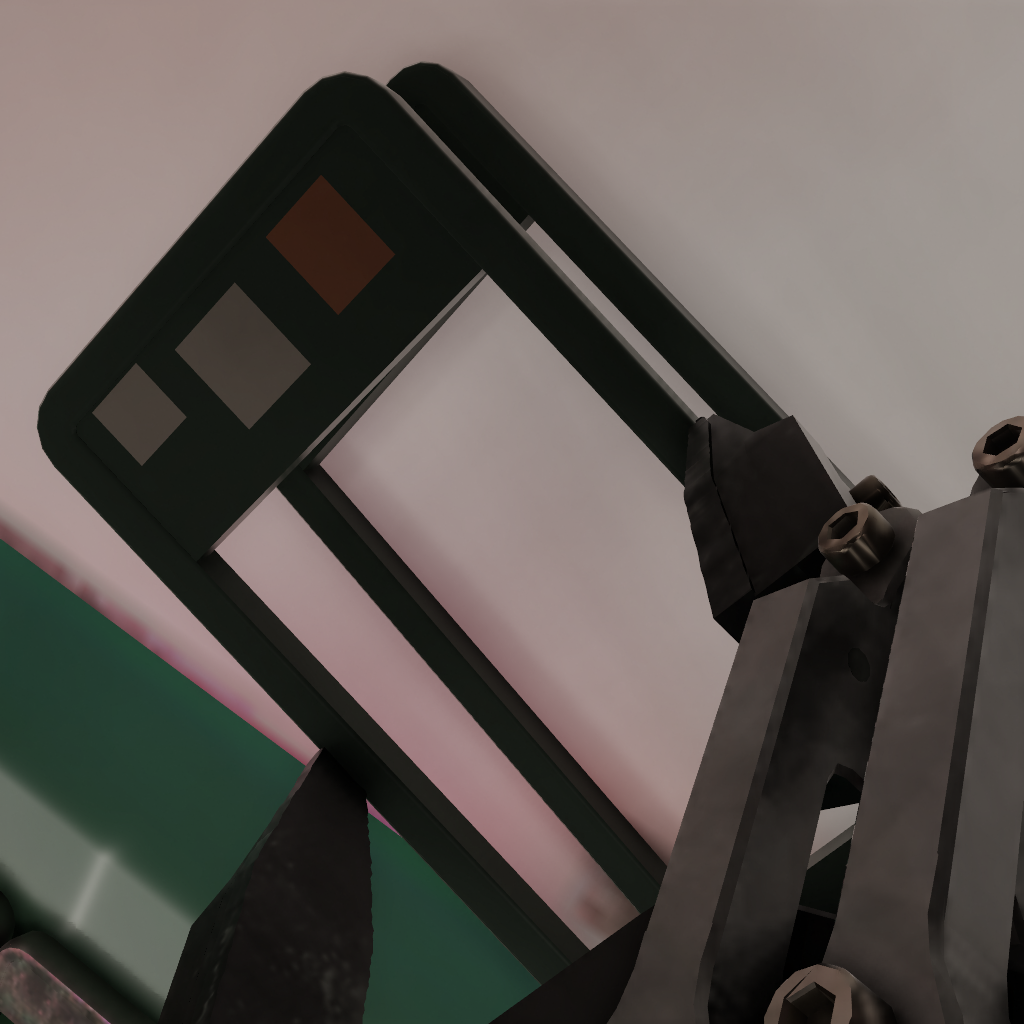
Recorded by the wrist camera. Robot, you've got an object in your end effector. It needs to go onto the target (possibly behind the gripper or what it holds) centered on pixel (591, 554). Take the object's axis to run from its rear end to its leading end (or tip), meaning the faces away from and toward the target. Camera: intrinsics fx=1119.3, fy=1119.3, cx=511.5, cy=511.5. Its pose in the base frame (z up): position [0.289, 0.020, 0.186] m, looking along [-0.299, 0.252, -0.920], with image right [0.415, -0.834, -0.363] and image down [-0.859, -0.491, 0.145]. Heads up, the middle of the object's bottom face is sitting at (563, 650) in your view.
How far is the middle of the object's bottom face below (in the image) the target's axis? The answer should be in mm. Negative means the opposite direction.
10.6
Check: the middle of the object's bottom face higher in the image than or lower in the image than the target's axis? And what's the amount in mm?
Lower, 10.6 mm
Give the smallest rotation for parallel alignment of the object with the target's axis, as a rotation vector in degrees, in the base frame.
[-10, -1, 0]
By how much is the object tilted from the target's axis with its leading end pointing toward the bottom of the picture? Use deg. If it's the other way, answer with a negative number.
-3
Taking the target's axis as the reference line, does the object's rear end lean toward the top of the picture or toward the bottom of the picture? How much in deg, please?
Down, 3 deg
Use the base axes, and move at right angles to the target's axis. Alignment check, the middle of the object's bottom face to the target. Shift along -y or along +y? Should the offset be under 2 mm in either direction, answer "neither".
+y
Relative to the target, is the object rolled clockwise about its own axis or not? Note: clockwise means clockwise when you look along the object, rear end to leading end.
Yes
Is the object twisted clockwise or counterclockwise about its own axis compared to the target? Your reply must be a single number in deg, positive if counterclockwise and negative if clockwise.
-2
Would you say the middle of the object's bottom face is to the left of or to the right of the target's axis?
Right
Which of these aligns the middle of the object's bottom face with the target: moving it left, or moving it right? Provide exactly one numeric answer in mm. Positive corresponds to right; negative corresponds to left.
-2.7
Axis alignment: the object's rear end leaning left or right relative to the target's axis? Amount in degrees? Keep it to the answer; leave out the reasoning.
Right, 10 deg
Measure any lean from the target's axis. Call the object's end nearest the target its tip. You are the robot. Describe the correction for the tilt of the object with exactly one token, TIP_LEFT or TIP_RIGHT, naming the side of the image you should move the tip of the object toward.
TIP_RIGHT
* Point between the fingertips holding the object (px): (516, 595)
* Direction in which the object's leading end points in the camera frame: [0.20, -0.21, 0.96]
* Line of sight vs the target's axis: 20 deg
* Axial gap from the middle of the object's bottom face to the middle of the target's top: 22.2 mm
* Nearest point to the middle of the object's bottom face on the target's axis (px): (547, 580)
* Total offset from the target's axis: 10.9 mm
